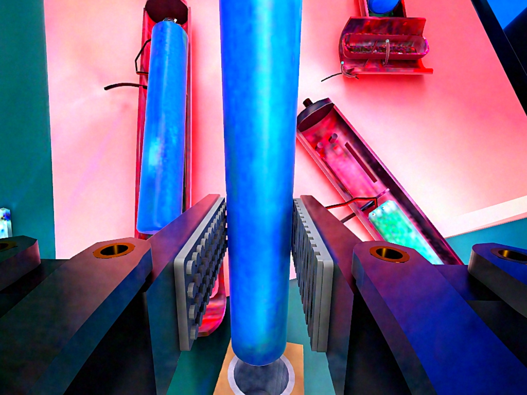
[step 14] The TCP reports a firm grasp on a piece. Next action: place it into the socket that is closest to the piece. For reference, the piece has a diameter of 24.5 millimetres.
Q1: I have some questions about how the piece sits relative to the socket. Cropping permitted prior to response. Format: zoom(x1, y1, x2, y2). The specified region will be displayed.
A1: zoom(140, 125, 410, 395)
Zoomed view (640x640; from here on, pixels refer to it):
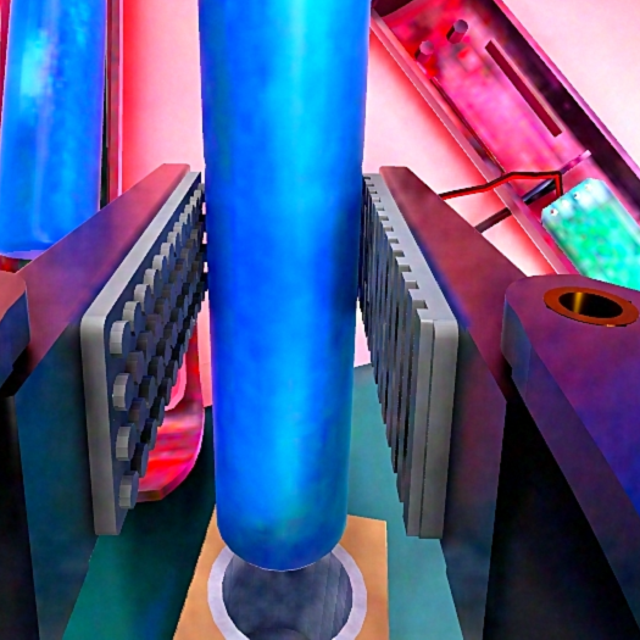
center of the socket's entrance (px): (287, 587)
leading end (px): (281, 519)
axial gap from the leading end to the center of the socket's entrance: 15.6 mm
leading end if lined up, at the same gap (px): (294, 522)
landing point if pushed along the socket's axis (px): (275, 583)
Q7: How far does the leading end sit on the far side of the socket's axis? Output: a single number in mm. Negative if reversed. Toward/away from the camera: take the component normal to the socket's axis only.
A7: 0.4
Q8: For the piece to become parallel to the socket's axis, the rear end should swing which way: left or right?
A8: right
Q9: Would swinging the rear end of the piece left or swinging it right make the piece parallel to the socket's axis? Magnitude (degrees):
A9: right, 4 degrees
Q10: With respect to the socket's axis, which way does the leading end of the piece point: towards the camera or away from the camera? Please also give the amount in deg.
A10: away, 3 degrees
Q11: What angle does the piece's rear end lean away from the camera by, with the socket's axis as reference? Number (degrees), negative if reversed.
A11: -3
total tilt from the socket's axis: 5 degrees
